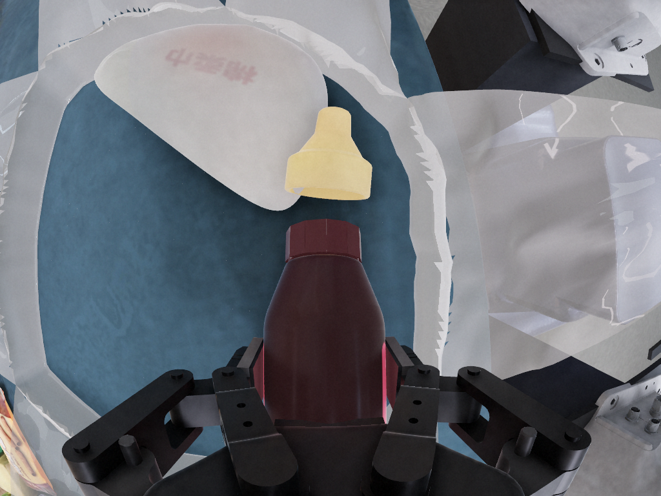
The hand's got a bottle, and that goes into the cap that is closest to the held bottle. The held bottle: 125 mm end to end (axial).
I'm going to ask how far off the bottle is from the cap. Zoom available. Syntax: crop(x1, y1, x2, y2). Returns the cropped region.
crop(170, 120, 480, 430)
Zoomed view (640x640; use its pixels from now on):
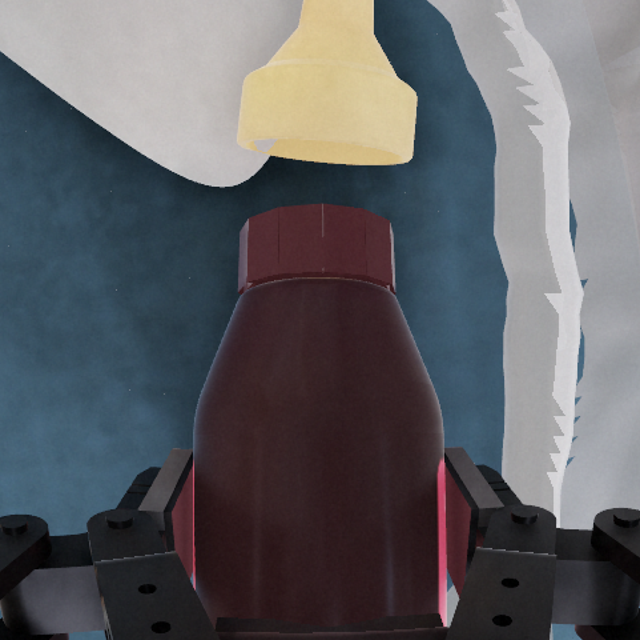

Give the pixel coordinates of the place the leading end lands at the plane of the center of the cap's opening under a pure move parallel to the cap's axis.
(324, 152)

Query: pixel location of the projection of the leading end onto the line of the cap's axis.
(316, 232)

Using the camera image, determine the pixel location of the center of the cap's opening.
(324, 152)

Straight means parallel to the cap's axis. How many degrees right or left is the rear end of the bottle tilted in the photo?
5.1° right.

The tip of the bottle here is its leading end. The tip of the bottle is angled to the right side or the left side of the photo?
It is angled to the left side.

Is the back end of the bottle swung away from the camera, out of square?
No

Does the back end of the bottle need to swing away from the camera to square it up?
Yes

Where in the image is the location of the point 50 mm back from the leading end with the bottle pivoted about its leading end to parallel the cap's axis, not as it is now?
(299, 432)

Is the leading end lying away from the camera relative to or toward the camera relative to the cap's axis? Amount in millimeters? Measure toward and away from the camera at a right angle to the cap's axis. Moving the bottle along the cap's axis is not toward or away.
Unclear from this view: probably between 10.0 mm toward and 1.0 mm away. A closer look or another angle would help.

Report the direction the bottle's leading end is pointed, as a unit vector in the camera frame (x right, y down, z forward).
[-0.01, -0.96, 0.29]

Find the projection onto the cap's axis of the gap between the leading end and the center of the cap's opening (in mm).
19.7 mm
